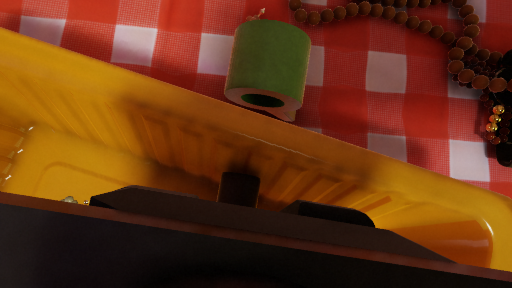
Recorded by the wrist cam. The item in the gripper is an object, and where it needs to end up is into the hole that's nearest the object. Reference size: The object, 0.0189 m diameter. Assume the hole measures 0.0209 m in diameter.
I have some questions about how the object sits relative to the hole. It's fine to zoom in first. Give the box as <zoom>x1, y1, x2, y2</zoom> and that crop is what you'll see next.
<zoom>180, 80, 370, 270</zoom>
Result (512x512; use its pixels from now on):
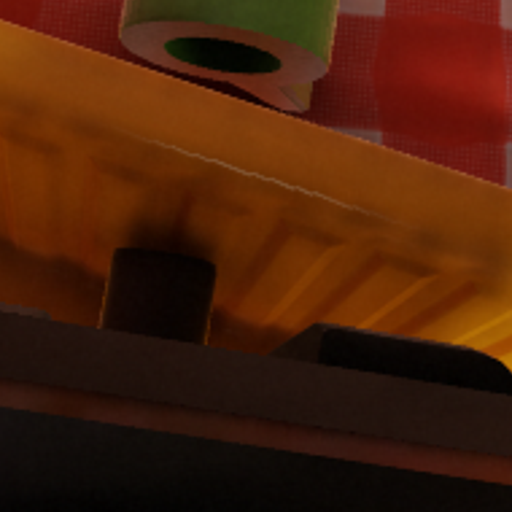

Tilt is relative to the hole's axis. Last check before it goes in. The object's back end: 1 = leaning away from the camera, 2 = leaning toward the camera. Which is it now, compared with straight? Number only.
2

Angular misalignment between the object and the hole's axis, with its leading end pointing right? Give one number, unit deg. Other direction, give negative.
0

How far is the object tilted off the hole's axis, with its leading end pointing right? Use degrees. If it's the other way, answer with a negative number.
0

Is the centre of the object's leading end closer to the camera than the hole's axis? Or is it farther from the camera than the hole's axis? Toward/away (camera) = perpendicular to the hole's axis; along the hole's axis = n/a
Farther

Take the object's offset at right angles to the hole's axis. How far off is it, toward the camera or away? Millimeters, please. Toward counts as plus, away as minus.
-6 mm
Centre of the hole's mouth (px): (222, 56)
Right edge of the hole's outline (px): (281, 67)
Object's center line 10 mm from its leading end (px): (156, 311)
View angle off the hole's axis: 75°
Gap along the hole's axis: 35 mm
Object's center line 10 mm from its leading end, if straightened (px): (156, 310)
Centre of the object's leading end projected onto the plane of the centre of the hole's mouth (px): (198, 61)
